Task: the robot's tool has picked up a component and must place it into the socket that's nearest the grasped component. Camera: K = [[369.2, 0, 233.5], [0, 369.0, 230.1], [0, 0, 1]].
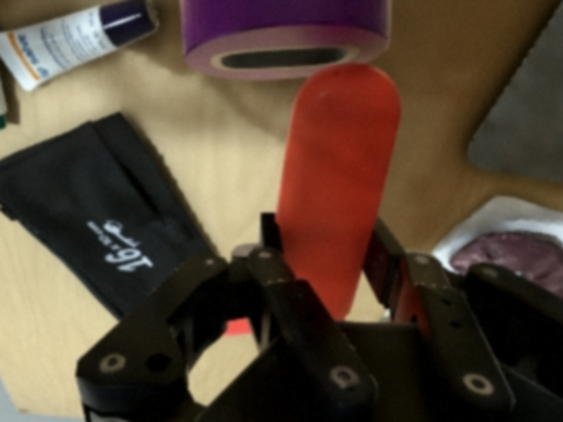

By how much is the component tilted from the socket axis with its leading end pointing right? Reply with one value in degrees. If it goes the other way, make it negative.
+8

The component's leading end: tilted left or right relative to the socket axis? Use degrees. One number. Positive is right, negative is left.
+8

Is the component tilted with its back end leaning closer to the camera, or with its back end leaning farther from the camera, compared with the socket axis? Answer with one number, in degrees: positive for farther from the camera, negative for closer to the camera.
+26

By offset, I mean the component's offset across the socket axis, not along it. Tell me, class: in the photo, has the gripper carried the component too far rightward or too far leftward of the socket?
It has carried it too far rightward.

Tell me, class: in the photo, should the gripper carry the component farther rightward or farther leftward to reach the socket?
It should carry it farther leftward.

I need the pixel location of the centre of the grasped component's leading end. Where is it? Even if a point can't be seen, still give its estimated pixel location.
(354, 65)

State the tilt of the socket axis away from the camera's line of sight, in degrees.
77°

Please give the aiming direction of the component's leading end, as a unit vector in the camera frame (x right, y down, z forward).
[0.01, -0.79, -0.61]

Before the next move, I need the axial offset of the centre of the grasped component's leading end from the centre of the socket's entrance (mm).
4 mm

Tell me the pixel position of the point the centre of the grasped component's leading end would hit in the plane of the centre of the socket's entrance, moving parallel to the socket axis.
(354, 50)
